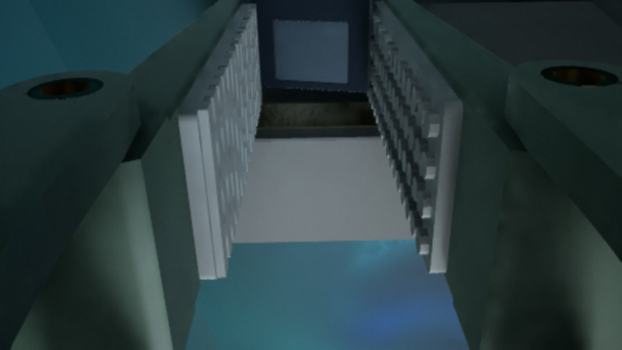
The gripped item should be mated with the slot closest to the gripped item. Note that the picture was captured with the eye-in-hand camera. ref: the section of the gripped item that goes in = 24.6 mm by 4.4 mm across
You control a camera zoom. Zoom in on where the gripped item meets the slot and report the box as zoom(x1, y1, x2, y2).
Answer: zoom(220, 0, 460, 240)
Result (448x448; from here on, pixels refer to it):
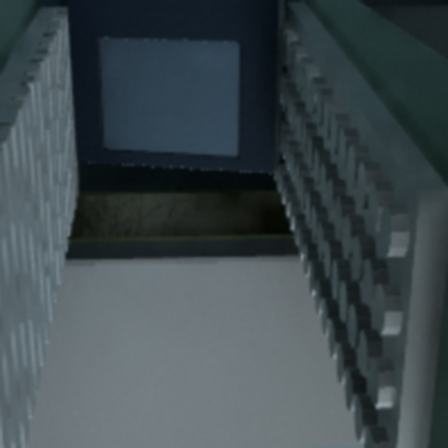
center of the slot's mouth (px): [180, 214]
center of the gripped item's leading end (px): [174, 161]
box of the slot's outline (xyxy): [54, 191, 308, 238]
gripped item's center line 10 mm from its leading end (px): [173, 76]
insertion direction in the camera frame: [0.01, 0.79, 0.61]
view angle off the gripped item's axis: 73°
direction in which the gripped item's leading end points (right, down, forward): [0.02, 0.90, 0.44]
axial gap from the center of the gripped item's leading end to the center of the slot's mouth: 7 mm
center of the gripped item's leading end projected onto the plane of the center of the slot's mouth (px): [175, 215]
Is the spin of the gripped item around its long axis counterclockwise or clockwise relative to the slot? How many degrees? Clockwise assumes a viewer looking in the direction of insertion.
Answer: 15° clockwise
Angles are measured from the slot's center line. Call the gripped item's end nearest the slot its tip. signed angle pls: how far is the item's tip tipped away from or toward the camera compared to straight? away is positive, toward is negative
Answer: -11°
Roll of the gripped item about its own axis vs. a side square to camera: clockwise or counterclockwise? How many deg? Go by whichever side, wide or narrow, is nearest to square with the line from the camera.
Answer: 14° clockwise
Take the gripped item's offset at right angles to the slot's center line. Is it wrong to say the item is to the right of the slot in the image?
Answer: Yes
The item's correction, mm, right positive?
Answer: 1 mm
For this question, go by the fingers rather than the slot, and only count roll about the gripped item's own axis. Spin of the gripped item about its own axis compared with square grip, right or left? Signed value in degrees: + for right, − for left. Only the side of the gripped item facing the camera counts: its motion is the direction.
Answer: -15
